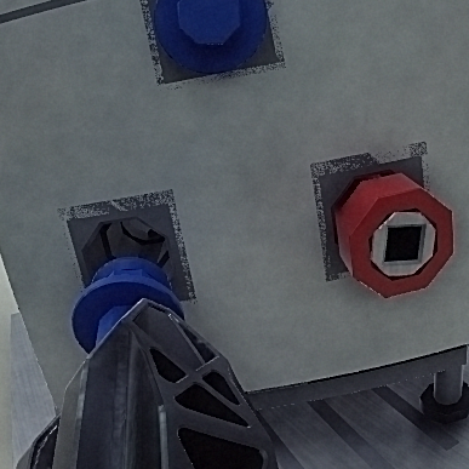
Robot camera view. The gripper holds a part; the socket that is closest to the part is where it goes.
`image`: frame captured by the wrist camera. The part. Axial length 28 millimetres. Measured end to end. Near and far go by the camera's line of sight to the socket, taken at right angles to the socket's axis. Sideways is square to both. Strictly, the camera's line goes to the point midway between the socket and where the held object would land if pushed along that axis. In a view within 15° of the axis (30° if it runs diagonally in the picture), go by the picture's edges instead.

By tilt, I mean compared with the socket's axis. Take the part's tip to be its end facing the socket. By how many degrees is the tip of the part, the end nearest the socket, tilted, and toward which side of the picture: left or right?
8.3° to the left
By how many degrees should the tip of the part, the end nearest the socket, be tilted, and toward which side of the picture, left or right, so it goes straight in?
8.3° to the right
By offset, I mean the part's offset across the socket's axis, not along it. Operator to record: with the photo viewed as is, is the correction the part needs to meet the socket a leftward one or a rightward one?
Leftward
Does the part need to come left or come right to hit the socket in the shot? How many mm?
Left, 3 mm
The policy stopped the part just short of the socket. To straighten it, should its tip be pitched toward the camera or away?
Its tip should be pitched away from the camera.
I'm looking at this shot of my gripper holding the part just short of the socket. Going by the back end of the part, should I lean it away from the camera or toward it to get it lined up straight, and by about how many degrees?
Toward the camera, 3.6°
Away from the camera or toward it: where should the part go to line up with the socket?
Toward it
